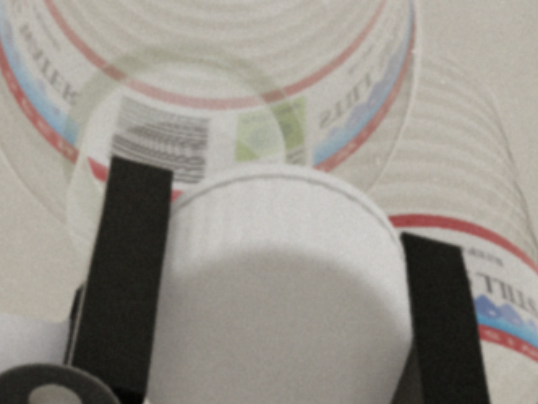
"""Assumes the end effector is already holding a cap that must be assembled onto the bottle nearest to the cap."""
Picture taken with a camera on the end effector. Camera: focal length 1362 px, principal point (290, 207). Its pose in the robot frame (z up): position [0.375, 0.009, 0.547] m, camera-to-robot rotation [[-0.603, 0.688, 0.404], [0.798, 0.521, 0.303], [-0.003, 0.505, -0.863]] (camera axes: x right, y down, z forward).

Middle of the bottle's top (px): (183, 159)
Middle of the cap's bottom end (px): (274, 279)
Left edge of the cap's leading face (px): (141, 268)
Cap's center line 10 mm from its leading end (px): (273, 334)
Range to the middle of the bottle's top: 16.5 cm
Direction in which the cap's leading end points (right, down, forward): [0.00, -0.51, 0.86]
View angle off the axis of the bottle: 29 deg
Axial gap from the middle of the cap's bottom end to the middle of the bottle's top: 23.1 mm
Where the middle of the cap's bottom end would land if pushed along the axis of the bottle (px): (276, 174)
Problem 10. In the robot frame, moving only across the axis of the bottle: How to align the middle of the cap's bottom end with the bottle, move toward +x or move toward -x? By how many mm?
5.2 mm +x
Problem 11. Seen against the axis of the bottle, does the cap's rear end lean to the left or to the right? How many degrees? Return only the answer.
0 deg
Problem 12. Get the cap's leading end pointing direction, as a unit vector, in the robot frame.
[0.00, 0.00, -1.00]
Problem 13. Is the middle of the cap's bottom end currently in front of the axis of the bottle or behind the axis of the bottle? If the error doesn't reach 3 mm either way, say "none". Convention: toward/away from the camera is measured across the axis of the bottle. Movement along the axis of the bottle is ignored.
none
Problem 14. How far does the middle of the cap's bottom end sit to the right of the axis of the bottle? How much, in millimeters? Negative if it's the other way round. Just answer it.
11.4
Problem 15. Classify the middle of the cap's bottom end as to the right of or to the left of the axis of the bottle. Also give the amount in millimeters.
11.4 mm right
